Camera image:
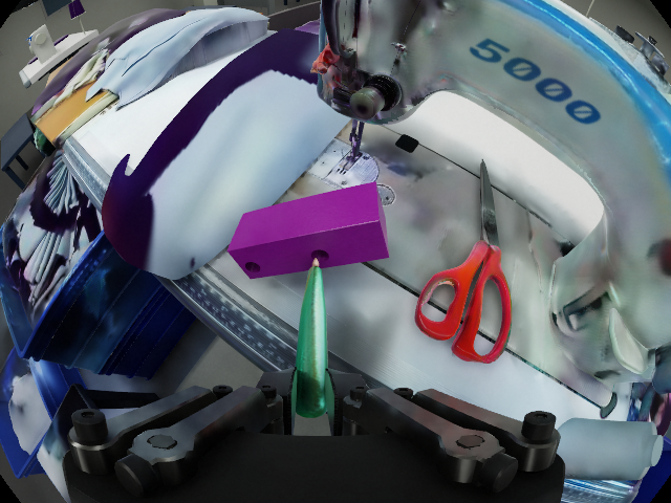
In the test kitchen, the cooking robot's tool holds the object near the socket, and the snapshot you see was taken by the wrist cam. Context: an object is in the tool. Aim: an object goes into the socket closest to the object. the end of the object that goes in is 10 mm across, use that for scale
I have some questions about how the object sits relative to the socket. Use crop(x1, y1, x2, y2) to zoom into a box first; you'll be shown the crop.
crop(250, 210, 360, 320)
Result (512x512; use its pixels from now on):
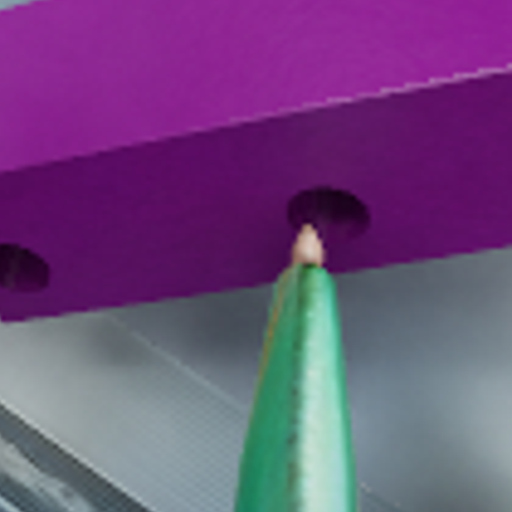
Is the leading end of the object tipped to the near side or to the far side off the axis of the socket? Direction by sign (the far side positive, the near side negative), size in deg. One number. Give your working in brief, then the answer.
If it were straight, the object would be seen about 49° from end-on
It's seen about 57° from end-on
Its back end leans 57 - 49 = 8° to the far side, so its leading end points to the near side
Answer: -8
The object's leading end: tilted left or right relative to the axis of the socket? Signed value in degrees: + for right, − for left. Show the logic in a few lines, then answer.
Leading end at [308, 226]
30 mm back along its center line: [299, 428]
If it were straight, that would be at [282, 412]
The difference has a component of 19.5 px right
At about 8.17 px/mm, that's 19.5 / 8.17 = 2.4 mm
Its back end leans asin(2.4 / 30) = 5° that way, so its leading end points left
Answer: -5
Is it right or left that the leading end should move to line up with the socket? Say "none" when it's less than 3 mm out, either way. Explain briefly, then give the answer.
Leading end at [308, 226], socket at [328, 216]
Gap along the axis ≈ 2.1 mm
Pushed straight in, it lands at [310, 214]
Its miss has a component of 17.9 px left
Scale that way ≈ 7.32 px/mm
Offset = 17.9 / 7.32 = 2.4 mm
Answer: none
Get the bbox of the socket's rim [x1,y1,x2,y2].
[285, 187, 370, 243]
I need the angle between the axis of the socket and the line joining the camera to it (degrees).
49°
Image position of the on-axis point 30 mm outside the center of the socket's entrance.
[304, 399]
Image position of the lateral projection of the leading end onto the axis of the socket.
[326, 227]
